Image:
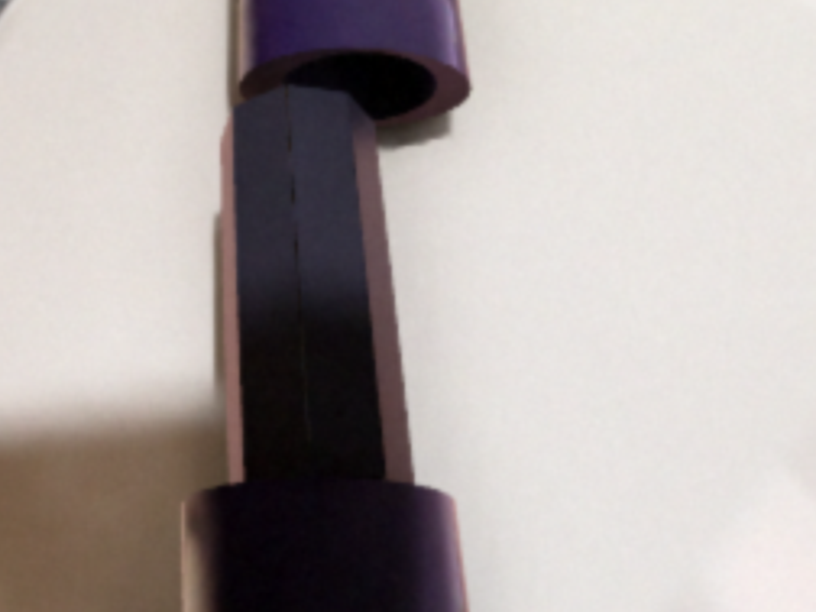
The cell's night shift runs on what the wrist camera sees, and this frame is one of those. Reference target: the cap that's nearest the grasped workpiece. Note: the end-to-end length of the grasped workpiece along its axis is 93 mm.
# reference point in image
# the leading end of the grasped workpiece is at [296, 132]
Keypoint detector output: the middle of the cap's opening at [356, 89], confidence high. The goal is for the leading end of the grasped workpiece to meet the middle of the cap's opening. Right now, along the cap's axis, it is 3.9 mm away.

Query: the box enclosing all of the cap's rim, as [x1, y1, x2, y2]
[276, 50, 436, 122]
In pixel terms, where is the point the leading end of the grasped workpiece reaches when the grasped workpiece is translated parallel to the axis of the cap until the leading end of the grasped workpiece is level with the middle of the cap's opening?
[295, 93]
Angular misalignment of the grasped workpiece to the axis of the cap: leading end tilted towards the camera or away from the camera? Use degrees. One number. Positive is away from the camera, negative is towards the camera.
12
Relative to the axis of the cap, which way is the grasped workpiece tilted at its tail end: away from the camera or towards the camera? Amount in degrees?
towards, 12 degrees
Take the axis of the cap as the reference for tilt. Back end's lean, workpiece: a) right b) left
a
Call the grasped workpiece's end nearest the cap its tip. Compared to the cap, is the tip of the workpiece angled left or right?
Left.
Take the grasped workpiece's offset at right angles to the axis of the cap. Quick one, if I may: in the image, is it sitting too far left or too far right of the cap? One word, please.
left
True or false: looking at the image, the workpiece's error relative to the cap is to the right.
False
